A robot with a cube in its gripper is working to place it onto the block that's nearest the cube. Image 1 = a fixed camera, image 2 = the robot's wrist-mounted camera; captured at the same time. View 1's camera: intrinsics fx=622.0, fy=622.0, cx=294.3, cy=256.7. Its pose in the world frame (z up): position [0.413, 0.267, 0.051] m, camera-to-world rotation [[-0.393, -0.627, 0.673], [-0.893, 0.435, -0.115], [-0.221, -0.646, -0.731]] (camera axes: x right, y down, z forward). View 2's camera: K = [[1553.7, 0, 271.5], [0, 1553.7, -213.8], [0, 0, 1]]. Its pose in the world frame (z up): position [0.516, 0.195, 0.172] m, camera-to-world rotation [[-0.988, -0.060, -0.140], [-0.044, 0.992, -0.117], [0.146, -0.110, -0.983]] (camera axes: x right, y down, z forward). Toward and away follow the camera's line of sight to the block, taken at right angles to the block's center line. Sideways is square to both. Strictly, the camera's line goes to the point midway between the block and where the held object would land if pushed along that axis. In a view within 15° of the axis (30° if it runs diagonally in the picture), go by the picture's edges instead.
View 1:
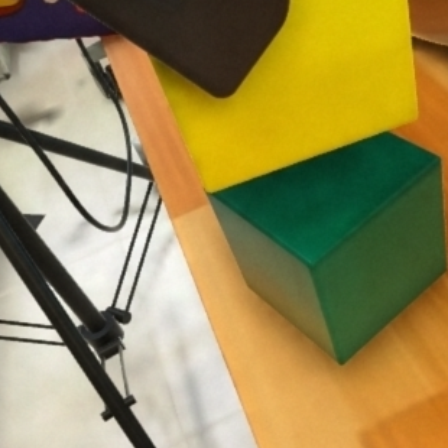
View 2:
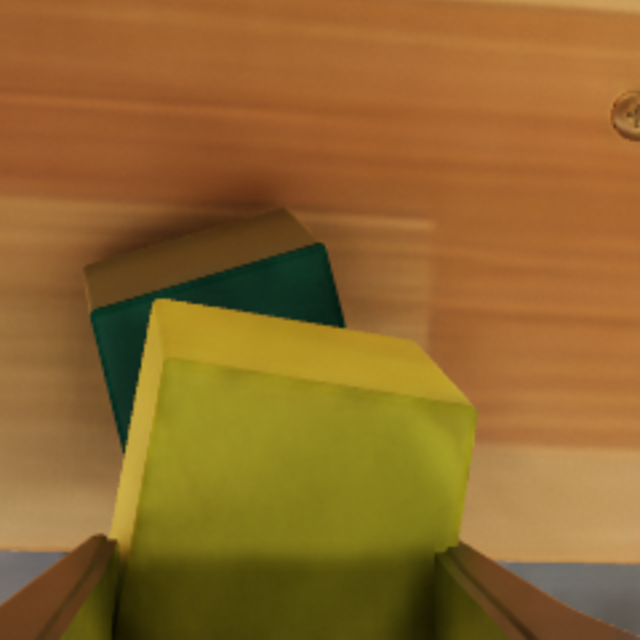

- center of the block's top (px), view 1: [316, 170]
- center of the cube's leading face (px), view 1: [286, 104]
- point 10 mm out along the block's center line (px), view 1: [304, 121]
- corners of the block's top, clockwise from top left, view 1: [199, 183], [323, 96], [445, 155], [308, 266]
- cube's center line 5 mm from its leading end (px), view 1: [278, 74]
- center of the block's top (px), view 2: [238, 398]
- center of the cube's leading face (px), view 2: [262, 457]
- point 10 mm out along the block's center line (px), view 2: [250, 423]
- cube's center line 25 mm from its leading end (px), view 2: [290, 538]
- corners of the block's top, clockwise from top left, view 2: [88, 309], [328, 241], [387, 486], [146, 562]
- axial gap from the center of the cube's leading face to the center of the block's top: 14.7 mm
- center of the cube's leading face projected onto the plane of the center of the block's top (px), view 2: [244, 418]
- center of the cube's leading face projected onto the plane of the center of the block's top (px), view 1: [307, 178]
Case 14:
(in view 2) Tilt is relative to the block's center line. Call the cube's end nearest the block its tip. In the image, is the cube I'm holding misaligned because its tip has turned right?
Yes
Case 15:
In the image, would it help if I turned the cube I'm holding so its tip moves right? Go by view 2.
No
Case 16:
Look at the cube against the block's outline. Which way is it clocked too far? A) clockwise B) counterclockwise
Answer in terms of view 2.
A
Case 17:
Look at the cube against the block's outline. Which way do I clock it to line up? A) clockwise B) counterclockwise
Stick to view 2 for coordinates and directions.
B
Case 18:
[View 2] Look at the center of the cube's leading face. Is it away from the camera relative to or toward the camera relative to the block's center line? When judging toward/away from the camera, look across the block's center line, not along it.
away
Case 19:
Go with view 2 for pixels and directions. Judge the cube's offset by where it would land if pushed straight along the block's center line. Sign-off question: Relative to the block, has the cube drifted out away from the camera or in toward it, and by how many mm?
Out away from the camera, 2.3 mm
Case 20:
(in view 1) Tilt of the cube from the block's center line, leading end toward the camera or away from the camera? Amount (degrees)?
toward, 2°
